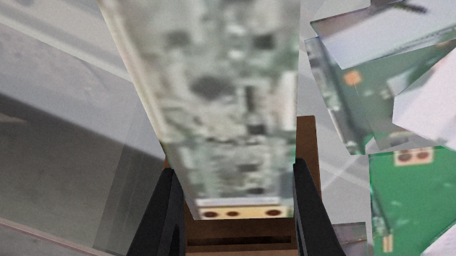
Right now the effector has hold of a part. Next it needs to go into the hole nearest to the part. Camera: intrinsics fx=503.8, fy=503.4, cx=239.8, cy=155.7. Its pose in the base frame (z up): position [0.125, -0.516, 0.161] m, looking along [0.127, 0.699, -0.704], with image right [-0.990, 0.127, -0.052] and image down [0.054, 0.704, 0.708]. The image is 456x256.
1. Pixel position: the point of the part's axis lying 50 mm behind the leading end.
[228, 144]
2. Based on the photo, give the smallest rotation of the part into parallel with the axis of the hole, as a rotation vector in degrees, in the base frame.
[17, 0, 3]
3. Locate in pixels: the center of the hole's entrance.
[238, 240]
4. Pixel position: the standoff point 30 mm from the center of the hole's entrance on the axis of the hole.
[225, 181]
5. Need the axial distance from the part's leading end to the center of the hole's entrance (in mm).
2.5 mm
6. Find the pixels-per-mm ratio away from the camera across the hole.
2.4
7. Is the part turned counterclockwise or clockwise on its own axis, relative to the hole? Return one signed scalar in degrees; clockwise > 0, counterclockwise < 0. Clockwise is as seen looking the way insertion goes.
-1
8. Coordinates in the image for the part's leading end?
[243, 216]
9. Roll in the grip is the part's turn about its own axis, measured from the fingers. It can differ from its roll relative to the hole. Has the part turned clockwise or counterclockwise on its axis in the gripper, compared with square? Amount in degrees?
Clockwise, 2°
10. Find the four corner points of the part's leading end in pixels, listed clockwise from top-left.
[194, 214], [293, 212], [293, 217], [194, 220]
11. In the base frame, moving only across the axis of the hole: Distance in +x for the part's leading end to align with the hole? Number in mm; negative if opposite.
+1.6
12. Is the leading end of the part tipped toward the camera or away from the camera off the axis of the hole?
Away
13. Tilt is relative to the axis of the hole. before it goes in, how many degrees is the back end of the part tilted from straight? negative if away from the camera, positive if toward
+17°
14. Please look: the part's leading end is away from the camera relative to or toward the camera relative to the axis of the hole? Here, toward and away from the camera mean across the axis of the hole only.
Away
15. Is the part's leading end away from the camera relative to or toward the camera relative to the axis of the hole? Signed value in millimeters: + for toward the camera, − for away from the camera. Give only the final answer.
-7.9
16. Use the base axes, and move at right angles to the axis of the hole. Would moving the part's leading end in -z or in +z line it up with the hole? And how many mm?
+z, 8.5 mm
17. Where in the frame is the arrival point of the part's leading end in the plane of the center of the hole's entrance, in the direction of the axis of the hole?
[244, 220]
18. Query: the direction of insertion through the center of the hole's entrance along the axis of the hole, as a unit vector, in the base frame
[0.00, 1.00, 0.00]
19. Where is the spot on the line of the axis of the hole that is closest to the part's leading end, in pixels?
[237, 236]
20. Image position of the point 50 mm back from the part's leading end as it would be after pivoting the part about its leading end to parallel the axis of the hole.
[221, 103]
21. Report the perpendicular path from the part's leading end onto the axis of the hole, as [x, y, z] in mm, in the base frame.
[1.6, 0.0, 8.5]
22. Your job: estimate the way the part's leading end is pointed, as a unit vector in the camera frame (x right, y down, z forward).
[0.08, 0.47, 0.88]
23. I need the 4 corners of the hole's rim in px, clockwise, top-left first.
[187, 239], [290, 235], [291, 242], [186, 246]
